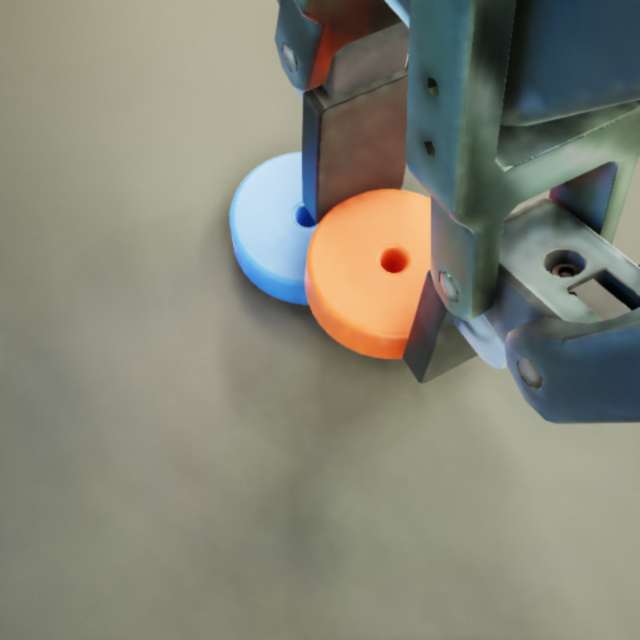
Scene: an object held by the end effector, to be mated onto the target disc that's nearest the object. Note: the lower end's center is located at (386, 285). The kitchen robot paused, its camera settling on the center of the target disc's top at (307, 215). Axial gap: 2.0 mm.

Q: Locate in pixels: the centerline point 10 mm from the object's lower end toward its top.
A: (393, 260)

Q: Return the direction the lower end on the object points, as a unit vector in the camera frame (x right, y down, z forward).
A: [-0.06, 0.46, 0.89]

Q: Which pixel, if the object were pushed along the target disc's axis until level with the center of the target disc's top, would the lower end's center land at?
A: (385, 289)

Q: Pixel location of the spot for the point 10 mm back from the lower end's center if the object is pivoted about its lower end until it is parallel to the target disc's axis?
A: (390, 261)

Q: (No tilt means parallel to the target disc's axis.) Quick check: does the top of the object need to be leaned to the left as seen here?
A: Yes.

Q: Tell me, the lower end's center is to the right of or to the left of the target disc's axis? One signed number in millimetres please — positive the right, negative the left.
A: 18.0

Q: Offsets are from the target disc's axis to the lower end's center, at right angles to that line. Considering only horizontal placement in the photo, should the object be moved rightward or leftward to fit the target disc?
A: It should be moved leftward.

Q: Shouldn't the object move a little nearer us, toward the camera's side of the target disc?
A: No

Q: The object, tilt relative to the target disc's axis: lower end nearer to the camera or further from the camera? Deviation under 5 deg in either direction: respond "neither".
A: neither
